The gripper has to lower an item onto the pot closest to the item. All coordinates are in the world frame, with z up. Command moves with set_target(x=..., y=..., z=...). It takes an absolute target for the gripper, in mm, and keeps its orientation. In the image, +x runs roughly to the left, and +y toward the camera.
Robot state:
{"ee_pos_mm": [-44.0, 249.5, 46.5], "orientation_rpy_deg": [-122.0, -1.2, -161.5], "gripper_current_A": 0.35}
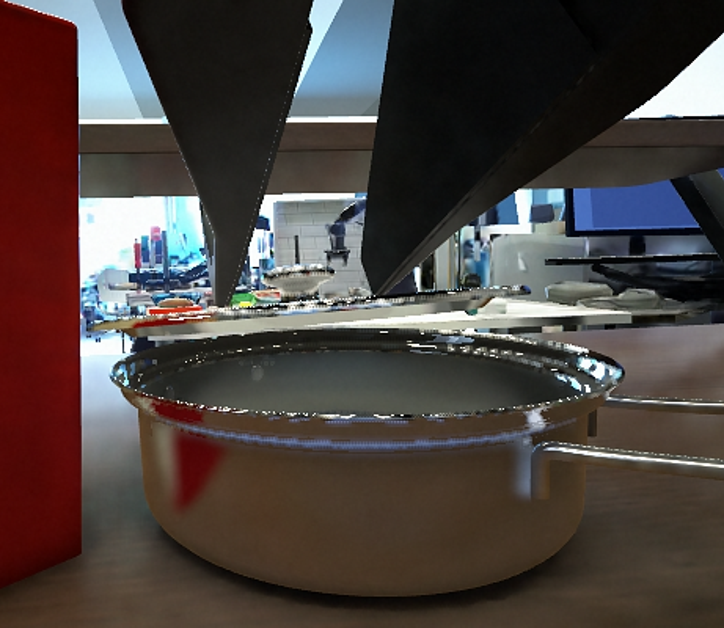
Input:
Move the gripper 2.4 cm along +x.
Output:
set_target(x=-20.0, y=249.5, z=46.5)
